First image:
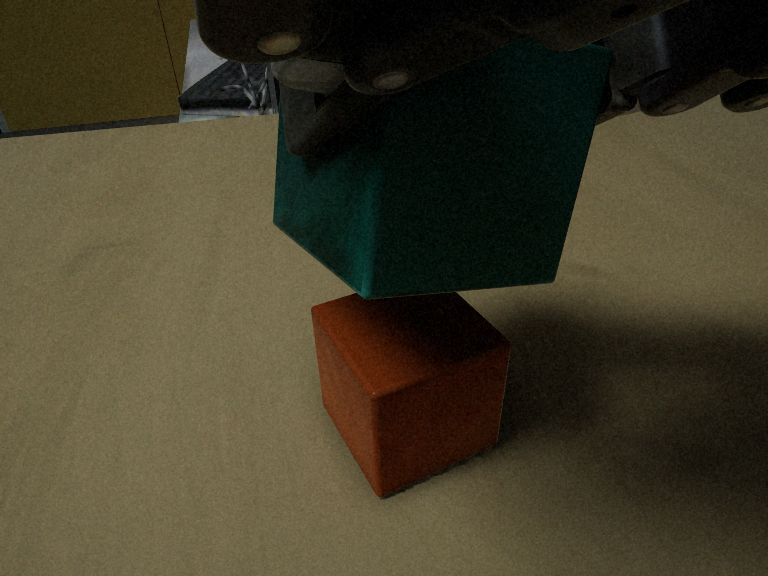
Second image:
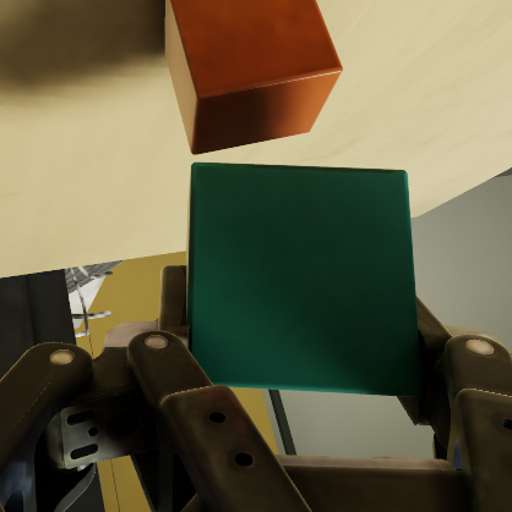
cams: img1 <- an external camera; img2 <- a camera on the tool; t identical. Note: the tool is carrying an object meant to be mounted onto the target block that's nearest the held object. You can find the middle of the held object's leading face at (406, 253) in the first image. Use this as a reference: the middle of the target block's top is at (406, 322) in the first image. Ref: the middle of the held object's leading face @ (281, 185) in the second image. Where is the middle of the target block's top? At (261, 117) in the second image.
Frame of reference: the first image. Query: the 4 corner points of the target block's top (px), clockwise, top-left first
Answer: (308, 305), (432, 266), (514, 342), (370, 397)
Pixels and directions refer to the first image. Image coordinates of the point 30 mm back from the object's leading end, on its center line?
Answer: (427, 125)
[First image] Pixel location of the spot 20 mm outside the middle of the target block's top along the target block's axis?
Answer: (406, 257)
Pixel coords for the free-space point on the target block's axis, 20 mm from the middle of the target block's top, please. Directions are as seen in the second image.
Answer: (281, 181)
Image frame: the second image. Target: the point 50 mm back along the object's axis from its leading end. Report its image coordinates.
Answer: (282, 378)
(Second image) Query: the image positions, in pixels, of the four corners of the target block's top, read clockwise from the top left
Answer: (197, 98), (347, 69), (311, 133), (190, 157)
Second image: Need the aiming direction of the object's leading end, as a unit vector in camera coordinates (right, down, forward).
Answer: [0.05, -0.97, 0.24]
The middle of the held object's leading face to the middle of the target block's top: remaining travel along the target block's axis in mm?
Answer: 21.1 mm
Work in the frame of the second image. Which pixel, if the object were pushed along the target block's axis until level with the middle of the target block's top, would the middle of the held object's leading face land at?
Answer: (260, 118)
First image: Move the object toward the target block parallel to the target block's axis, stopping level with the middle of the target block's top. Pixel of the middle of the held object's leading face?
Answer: (406, 322)
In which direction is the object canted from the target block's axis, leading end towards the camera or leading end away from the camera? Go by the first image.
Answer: Towards
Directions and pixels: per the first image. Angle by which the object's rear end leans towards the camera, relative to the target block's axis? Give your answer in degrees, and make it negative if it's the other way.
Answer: -14
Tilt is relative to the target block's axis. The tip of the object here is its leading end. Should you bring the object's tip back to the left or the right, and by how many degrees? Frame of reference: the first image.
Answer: The right, 9°
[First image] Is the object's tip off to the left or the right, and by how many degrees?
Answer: The left, 9°
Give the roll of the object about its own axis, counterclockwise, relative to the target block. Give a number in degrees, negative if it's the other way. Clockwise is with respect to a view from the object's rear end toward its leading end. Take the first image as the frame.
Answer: 2
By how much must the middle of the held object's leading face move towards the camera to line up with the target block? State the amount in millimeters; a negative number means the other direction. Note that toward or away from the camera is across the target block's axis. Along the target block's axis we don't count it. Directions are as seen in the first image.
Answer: 0.1
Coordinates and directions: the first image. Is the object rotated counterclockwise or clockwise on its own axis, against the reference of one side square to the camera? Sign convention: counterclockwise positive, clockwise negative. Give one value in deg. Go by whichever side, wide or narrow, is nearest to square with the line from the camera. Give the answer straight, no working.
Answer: 35
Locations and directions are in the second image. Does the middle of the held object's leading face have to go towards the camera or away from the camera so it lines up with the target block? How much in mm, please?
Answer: 0.0 mm
